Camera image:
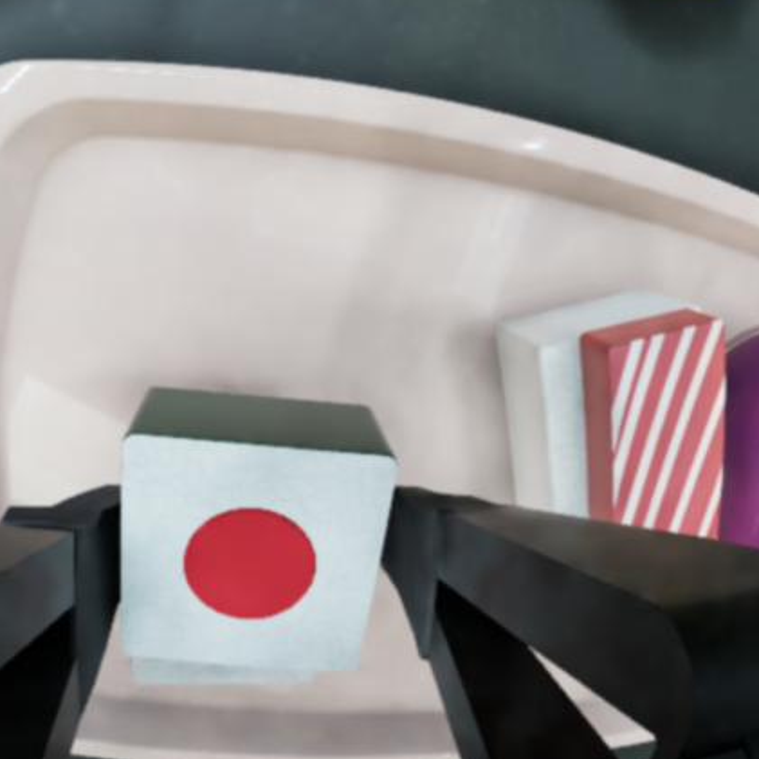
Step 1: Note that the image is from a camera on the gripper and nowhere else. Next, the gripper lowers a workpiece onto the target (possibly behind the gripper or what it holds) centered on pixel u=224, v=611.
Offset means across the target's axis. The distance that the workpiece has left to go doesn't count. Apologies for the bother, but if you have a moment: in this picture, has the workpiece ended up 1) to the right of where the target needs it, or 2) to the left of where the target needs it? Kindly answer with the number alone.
1
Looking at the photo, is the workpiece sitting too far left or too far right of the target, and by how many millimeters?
Too far right, 6 mm
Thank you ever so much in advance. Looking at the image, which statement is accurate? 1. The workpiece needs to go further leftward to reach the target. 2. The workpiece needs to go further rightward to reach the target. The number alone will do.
1
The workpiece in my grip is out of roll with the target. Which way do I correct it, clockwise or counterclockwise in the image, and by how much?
Counterclockwise, by 4°.
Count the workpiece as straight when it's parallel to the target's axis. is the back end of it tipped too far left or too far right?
left
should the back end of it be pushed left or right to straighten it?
right
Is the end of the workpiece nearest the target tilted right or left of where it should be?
right
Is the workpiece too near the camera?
Yes
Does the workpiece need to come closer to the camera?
No.
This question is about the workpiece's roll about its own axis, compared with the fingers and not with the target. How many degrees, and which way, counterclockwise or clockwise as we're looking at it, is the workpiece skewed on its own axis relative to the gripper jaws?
6 degrees clockwise
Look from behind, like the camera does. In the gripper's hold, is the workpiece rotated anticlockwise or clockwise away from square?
It's rotated clockwise by 6 degrees.
